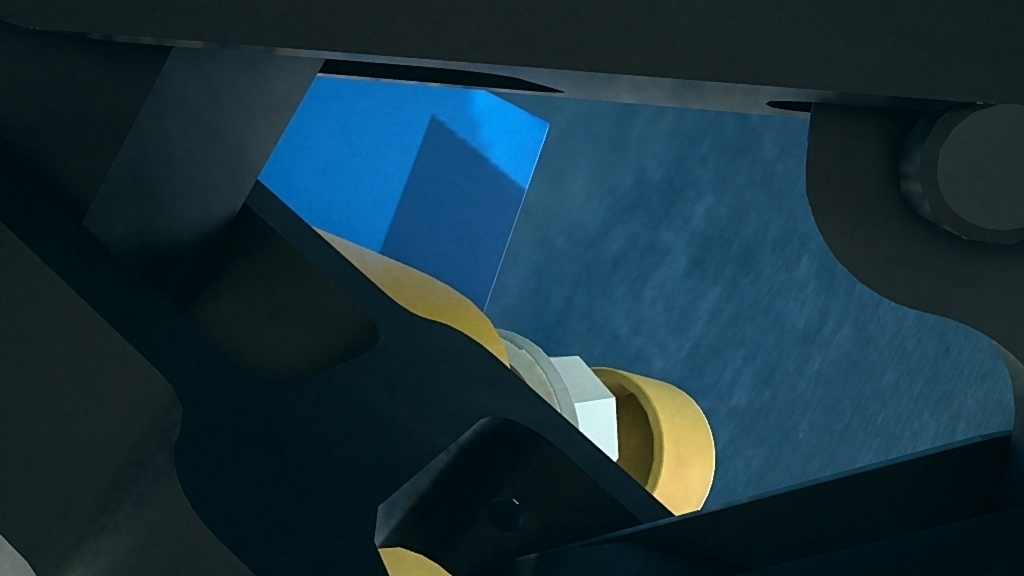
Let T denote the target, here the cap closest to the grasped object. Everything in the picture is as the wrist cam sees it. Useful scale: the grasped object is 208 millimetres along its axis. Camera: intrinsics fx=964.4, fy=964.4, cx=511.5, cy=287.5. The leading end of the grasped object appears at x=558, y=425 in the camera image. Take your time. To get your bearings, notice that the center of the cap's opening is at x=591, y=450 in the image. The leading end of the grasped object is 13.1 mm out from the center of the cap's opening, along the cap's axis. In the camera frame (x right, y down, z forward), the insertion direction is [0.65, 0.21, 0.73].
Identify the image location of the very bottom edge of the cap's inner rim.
x=580, y=525
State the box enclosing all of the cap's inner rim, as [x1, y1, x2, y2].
[534, 377, 653, 526]
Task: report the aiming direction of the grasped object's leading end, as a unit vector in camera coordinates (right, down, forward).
[0.63, 0.01, 0.77]
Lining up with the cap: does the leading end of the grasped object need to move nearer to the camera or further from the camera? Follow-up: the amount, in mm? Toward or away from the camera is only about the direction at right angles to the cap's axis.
further, 2 mm
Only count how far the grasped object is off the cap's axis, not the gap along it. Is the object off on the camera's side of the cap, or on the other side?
the camera's side
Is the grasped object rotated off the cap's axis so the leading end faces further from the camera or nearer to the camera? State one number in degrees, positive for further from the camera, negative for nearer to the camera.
3
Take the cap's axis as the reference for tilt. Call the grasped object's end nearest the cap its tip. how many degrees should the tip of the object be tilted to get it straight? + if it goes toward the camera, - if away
+3°
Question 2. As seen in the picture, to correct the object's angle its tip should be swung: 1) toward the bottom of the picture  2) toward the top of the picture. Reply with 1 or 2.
1
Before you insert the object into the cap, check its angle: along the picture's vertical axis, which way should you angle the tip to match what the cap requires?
Down
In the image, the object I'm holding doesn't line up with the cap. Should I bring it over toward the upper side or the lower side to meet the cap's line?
lower
